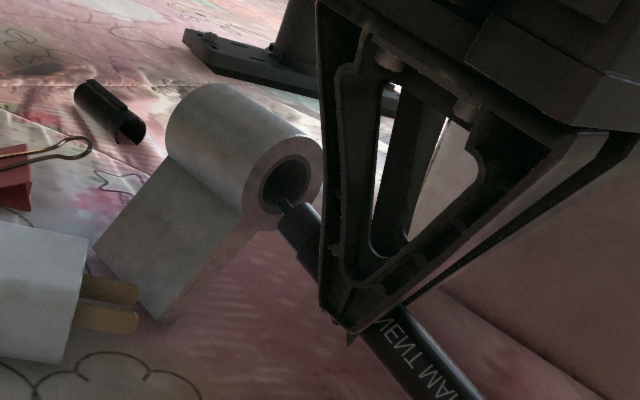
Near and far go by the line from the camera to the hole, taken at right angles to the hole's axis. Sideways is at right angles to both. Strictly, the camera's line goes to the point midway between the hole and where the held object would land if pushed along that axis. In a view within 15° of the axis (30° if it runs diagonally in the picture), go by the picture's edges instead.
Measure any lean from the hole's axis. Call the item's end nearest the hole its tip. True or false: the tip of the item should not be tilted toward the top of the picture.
True

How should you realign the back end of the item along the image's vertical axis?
Tilt it up

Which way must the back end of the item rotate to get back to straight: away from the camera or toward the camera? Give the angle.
Toward the camera, 12°

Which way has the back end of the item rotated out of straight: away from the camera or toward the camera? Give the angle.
Away from the camera, 12°

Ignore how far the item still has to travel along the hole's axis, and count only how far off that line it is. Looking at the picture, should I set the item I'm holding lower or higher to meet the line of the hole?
higher

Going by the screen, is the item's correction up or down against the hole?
The correction is up on the screen.

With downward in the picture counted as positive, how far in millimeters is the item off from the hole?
+4 mm

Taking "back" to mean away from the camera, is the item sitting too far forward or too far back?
too far forward

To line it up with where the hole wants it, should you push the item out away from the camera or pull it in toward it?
Push out

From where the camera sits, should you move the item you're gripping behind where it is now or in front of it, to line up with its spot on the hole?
Behind
